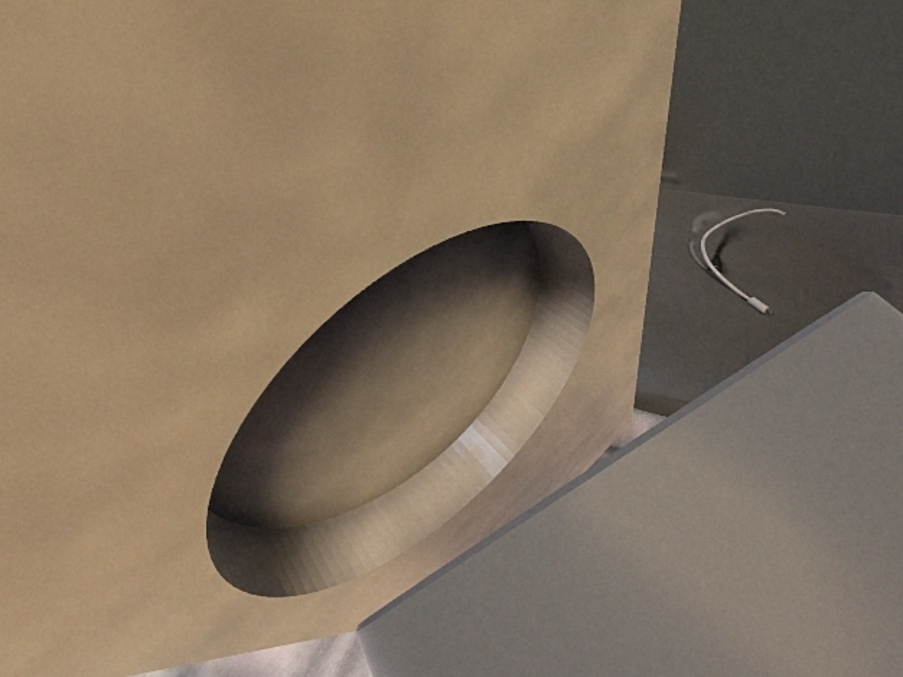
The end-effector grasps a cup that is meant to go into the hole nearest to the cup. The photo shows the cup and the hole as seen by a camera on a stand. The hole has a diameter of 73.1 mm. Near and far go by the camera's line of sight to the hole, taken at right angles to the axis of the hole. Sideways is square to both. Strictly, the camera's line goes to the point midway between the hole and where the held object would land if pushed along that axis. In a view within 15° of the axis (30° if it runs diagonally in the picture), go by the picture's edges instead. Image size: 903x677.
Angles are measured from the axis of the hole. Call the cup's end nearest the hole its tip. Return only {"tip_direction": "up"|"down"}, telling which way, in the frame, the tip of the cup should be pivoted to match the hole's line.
{"tip_direction": "down"}
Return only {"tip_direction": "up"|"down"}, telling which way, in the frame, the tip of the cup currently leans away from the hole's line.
{"tip_direction": "up"}
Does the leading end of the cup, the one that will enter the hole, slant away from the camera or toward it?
toward
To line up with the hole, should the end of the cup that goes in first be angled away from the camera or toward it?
away
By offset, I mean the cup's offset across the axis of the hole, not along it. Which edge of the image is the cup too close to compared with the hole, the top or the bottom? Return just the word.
top
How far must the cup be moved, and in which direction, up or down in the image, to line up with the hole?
11 mm down
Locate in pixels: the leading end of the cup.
(594, 470)
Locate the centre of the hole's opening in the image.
(448, 429)
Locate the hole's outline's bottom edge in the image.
(290, 596)
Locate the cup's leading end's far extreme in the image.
(589, 476)
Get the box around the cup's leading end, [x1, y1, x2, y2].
[355, 287, 868, 626]
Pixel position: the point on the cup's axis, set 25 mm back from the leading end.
(735, 664)
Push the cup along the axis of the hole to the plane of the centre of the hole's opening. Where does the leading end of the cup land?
(494, 381)
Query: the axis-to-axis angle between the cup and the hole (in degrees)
16°
